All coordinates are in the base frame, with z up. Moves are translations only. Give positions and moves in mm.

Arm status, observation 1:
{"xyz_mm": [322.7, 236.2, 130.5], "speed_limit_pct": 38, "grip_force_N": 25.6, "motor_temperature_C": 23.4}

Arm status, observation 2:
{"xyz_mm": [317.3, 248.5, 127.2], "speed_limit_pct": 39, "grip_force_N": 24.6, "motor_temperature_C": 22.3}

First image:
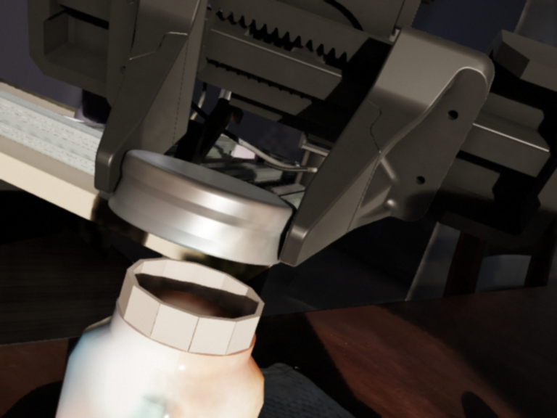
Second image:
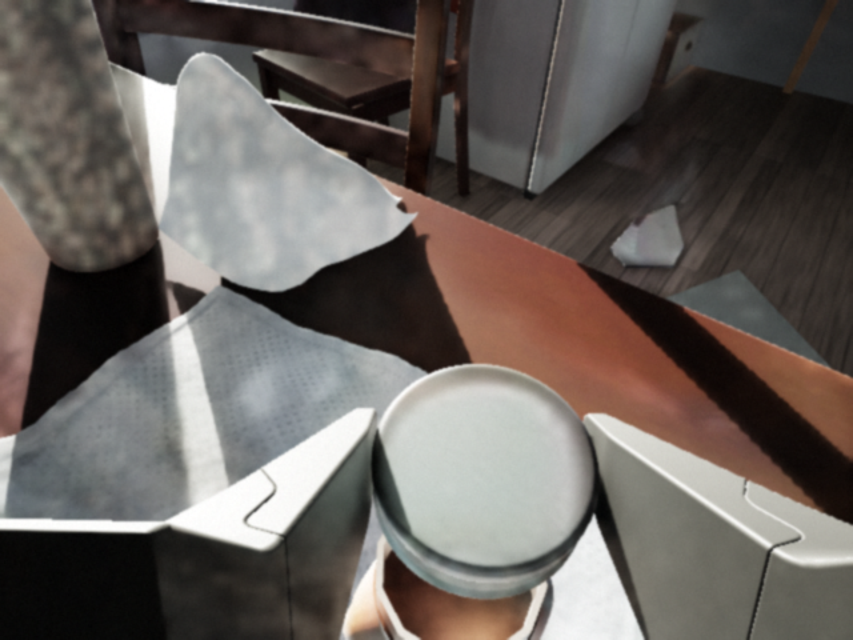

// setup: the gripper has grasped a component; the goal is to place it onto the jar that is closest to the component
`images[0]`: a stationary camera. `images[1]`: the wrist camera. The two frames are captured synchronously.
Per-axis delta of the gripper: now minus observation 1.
[-5.4, 12.3, -3.3]
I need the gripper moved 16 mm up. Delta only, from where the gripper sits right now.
[0.0, 0.0, 16.0]
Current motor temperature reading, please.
22.3 C
